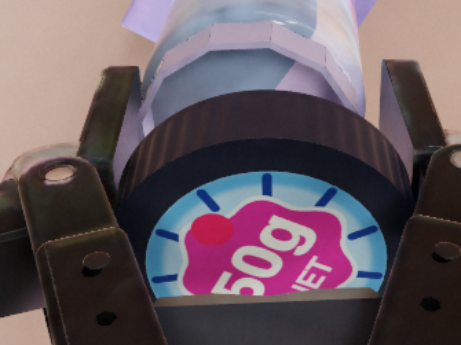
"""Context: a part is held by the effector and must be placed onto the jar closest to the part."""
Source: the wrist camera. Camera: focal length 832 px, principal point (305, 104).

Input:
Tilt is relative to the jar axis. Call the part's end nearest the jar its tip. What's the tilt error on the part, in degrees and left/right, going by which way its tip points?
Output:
4° left
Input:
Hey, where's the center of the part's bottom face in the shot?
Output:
(265, 212)
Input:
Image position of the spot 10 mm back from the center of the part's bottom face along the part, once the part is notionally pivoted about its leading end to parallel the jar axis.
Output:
(262, 248)
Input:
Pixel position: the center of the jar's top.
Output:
(249, 142)
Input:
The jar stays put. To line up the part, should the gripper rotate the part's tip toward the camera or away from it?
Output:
Rotate the tip 4° away from the camera.
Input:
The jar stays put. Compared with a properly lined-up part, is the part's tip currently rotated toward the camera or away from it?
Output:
The tip is rotated 4° toward the camera.
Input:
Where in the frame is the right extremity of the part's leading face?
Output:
(409, 220)
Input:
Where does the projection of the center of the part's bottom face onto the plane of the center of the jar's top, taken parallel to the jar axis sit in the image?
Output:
(271, 141)
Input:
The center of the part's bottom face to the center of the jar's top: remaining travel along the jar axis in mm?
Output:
23.7 mm
